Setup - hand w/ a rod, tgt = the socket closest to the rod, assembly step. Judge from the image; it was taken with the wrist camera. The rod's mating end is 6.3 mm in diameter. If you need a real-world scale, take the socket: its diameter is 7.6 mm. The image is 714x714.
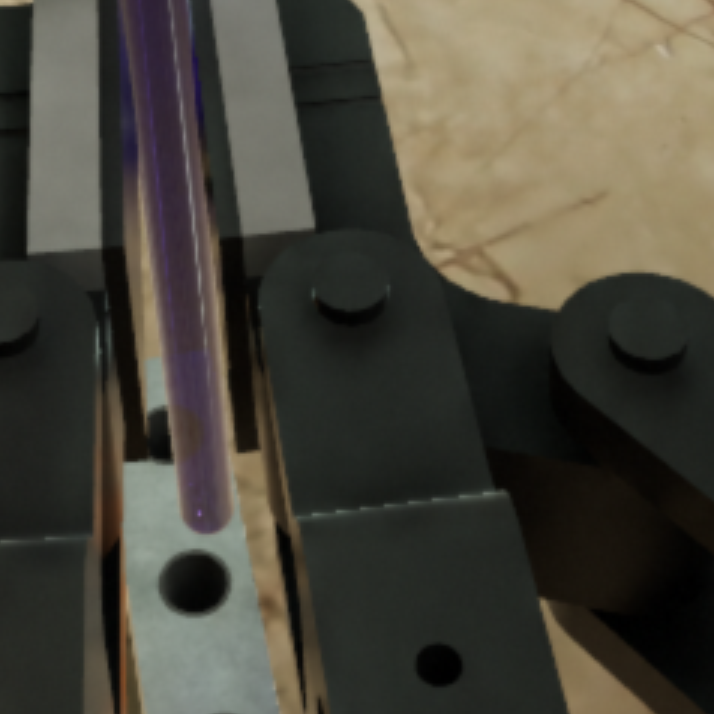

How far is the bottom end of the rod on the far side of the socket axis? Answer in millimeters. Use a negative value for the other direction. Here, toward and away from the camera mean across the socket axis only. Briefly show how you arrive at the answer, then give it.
Lower end at (207, 516), socket at (195, 582)
Gap along the axis ≈ 13.1 mm
Pushed straight in, it lands at (213, 579)
Its miss has a component of 1.5 px away from the camera
Scale that way ≈ 7.69 px/mm
Offset = 1.5 / 7.69 = 0.2 mm
Answer: 0.2

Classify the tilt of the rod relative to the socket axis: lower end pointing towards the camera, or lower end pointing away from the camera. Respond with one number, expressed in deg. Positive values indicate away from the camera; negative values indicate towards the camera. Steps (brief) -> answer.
Lower end at (207, 516)
50 mm back along its center line: (186, 308)
If it were straight, that would be at (183, 233)
The difference has a component of 70.4 px towards the camera
At about 8.01 px/mm, that's 70.4 / 8.01 = 8.8 mm
Its top leans asin(8.8 / 50) = 10° that way, so its lower end points away from the camera
Answer: 10
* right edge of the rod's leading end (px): (231, 513)
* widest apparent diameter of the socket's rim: 64 px
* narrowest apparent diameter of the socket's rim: 58 px
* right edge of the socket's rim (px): (226, 579)
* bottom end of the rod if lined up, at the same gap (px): (188, 519)
